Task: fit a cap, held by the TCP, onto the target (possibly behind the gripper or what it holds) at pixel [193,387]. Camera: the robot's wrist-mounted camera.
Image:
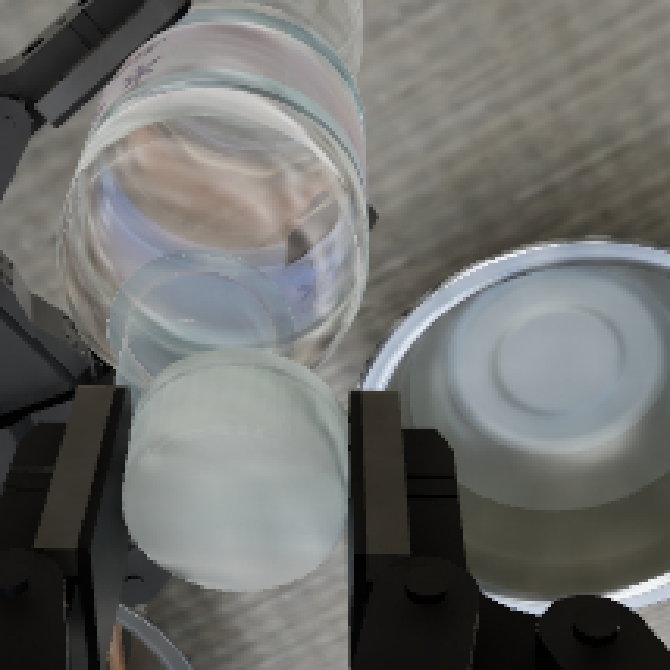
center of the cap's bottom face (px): (240, 436)
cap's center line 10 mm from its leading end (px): (235, 484)
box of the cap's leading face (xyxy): [132, 347, 349, 518]
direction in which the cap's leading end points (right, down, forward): [0.03, -0.61, 0.79]
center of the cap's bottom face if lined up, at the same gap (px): (176, 503)
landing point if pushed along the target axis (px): (251, 324)
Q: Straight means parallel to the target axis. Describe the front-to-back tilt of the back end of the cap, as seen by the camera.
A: Leaning away from the camera
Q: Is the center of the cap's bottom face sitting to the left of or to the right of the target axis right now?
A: right
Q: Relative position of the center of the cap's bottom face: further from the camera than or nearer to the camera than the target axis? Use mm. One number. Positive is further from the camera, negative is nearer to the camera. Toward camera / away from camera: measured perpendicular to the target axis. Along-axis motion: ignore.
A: -12.8
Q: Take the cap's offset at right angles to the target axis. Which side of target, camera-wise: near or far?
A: Near.
